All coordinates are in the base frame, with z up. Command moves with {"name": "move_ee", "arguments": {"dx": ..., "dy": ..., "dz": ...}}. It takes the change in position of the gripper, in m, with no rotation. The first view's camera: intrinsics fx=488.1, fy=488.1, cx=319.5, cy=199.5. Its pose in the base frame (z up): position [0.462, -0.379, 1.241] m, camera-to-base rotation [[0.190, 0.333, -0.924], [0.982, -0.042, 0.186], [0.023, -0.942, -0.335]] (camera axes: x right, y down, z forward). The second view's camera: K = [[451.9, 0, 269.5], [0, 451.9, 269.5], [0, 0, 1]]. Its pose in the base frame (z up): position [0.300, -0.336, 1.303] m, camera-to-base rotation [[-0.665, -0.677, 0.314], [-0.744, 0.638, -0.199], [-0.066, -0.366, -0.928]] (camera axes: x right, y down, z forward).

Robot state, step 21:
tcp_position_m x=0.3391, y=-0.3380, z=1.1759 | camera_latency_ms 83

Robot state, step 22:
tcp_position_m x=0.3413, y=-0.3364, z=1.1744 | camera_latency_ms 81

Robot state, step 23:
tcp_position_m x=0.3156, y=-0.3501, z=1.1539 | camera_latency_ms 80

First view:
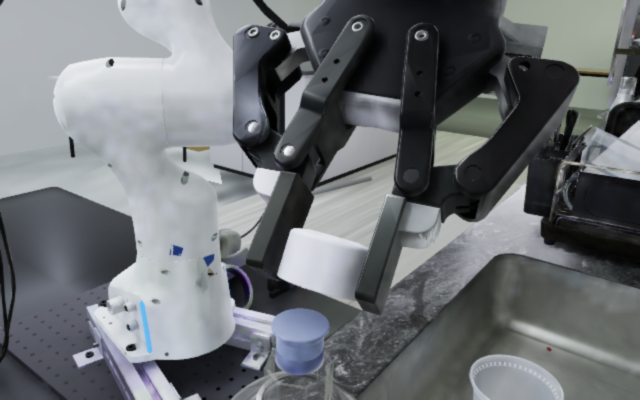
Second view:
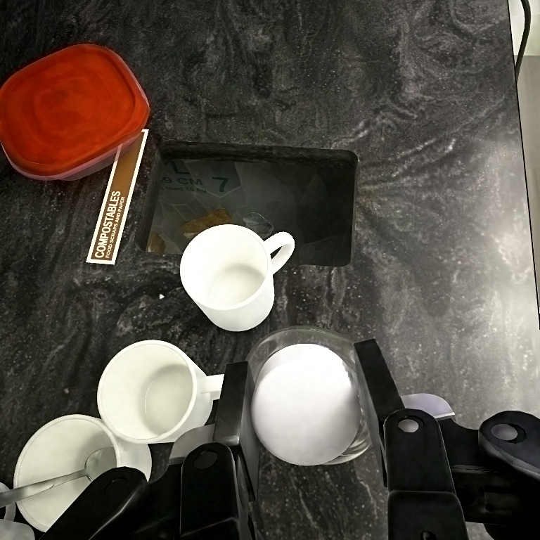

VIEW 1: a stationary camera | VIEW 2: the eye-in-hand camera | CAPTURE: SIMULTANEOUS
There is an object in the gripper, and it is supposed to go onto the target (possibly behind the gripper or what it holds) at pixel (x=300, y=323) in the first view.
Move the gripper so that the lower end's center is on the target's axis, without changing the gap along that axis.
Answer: {"name": "move_ee", "arguments": {"dx": 0.0039, "dy": -0.0076, "dz": 0.0000}}

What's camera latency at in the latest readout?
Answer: 80 ms

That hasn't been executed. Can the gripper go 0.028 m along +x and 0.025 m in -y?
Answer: {"name": "move_ee", "arguments": {"dx": 0.0280, "dy": -0.0250, "dz": 0.0000}}
